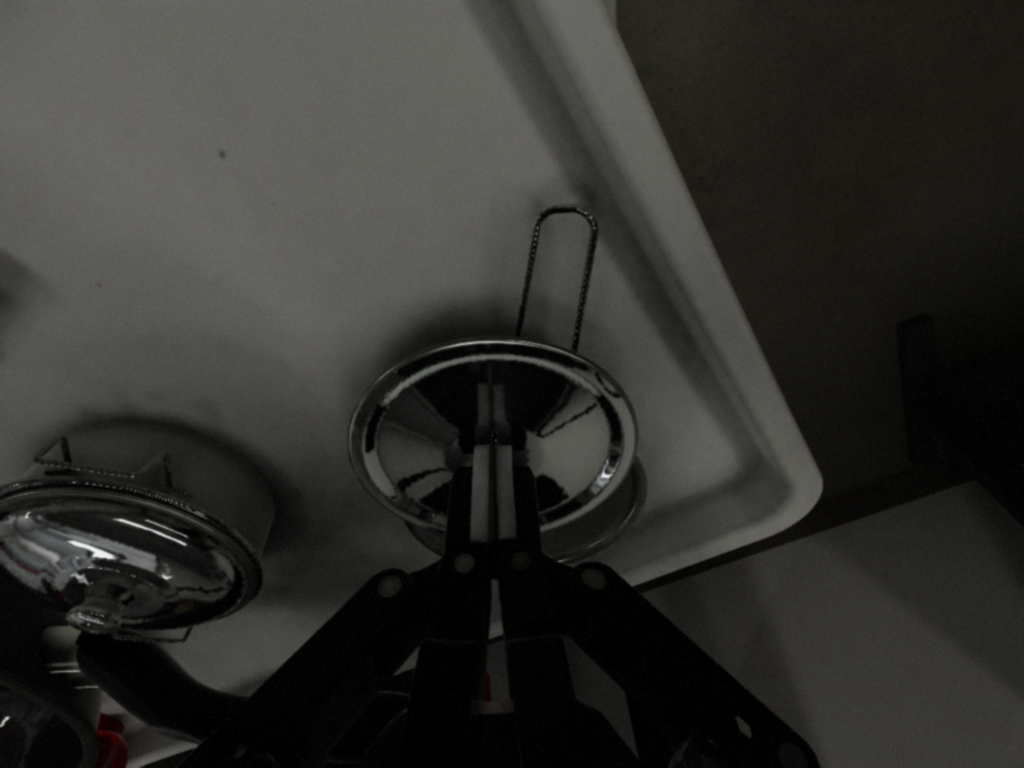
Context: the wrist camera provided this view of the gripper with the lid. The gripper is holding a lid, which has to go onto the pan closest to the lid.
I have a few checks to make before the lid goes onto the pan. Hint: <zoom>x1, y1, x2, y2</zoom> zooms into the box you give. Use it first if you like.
<zoom>130, 60, 750, 680</zoom>
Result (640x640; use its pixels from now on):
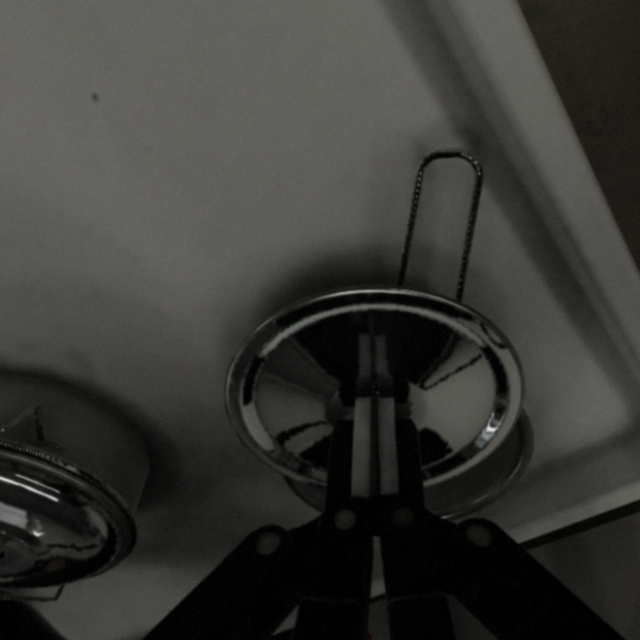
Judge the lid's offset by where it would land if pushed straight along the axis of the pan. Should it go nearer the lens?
No
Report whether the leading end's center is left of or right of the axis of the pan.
left
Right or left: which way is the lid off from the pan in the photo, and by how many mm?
Left, 10 mm
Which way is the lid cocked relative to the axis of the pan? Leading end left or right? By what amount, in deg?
0 degrees
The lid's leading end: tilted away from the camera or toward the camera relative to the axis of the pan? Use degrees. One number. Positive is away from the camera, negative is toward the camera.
-1
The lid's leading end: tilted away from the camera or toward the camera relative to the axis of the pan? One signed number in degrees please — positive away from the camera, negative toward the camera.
-1
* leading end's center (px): (376, 403)
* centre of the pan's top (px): (407, 461)
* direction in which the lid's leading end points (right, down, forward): [-0.05, -0.64, 0.77]
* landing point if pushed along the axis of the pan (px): (376, 399)
